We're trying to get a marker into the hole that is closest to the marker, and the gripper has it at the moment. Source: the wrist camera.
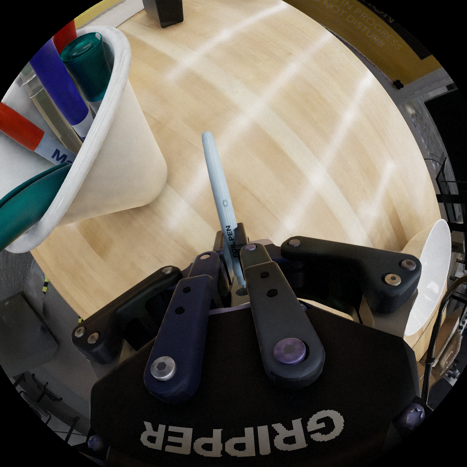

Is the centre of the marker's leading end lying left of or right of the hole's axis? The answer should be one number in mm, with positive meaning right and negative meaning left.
0.5
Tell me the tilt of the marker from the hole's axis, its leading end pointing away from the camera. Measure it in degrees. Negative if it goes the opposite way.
10
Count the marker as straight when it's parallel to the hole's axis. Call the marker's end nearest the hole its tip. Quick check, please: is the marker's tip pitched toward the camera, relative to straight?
No
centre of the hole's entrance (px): x=244, y=291
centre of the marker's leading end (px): x=244, y=288
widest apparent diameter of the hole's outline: 18 px
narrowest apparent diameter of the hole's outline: 8 px
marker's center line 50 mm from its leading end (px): x=229, y=225
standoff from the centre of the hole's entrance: 4.4 mm
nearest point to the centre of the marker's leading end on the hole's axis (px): x=243, y=286
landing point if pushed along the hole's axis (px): x=245, y=292
